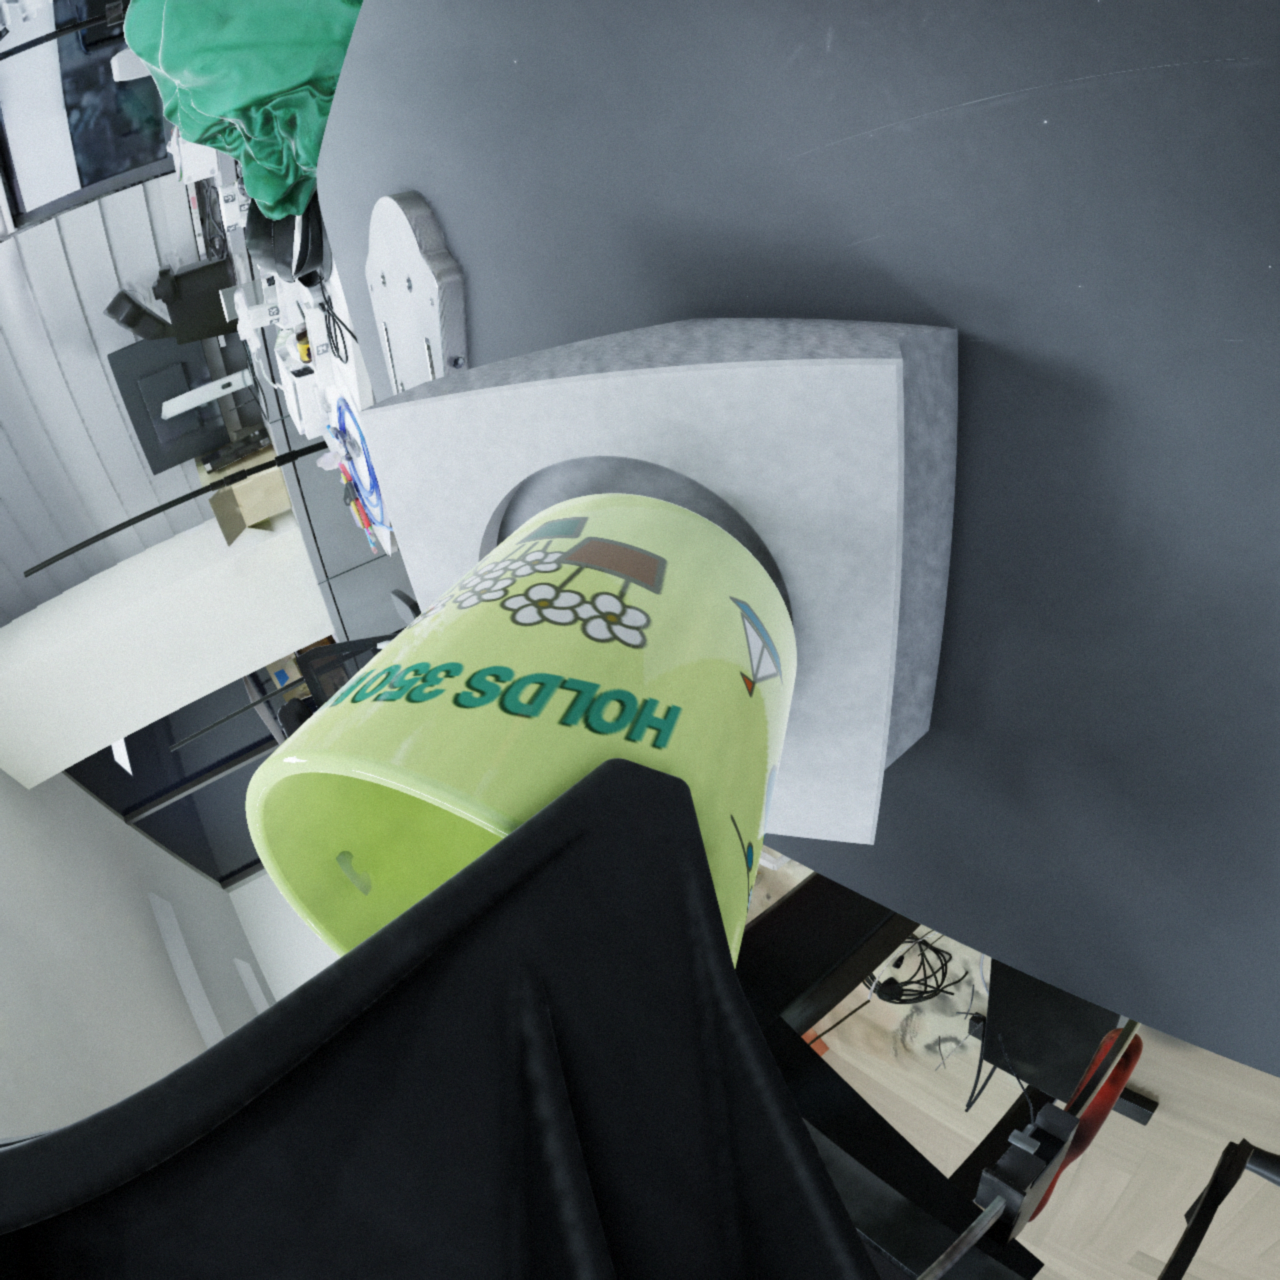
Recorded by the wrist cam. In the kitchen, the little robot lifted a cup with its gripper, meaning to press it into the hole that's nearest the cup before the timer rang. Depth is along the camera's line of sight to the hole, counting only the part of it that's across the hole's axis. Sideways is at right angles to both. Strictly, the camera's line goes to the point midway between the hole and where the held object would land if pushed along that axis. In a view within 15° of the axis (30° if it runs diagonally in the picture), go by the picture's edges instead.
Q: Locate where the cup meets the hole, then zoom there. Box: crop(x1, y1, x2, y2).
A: crop(370, 280, 920, 830)
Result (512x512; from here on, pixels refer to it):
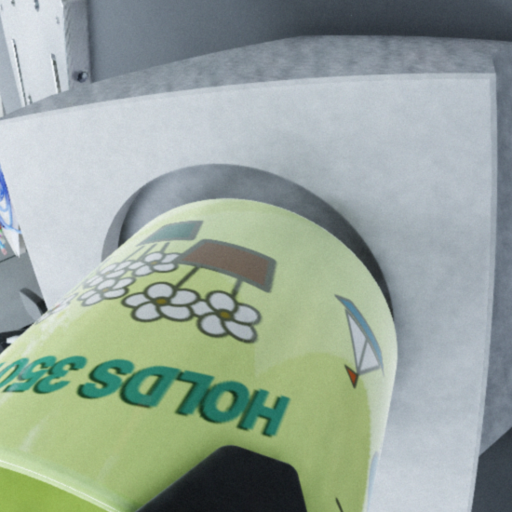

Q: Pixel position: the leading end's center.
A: (246, 339)

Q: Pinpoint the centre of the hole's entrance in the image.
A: (236, 313)

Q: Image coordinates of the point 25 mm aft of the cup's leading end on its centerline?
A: (216, 392)

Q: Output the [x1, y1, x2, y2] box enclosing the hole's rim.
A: [100, 164, 393, 431]

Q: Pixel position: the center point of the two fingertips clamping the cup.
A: (237, 471)

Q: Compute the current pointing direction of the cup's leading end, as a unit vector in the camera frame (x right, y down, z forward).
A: [0.29, -0.52, 0.80]

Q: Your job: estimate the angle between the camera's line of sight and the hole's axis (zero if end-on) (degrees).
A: 39 deg

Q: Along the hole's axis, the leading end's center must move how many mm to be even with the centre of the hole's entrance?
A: 6.1 mm

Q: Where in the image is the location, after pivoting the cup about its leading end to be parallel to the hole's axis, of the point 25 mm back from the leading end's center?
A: (212, 395)

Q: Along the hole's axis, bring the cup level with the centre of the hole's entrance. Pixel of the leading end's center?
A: (253, 327)

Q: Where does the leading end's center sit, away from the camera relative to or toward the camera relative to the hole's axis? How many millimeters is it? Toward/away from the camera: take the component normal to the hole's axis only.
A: away, 0.9 mm

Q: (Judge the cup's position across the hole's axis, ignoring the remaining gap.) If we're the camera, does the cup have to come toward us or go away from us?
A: toward us

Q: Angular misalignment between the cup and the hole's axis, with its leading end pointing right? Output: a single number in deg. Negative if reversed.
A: -1

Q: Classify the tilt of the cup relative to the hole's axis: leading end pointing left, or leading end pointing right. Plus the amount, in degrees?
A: left, 1 deg

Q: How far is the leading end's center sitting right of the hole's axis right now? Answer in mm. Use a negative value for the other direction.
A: 6.2

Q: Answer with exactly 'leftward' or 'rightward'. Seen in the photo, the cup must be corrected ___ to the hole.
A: leftward

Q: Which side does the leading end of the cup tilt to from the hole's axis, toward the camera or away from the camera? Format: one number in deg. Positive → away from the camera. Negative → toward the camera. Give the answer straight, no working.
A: 3

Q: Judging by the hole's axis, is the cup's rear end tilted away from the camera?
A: no
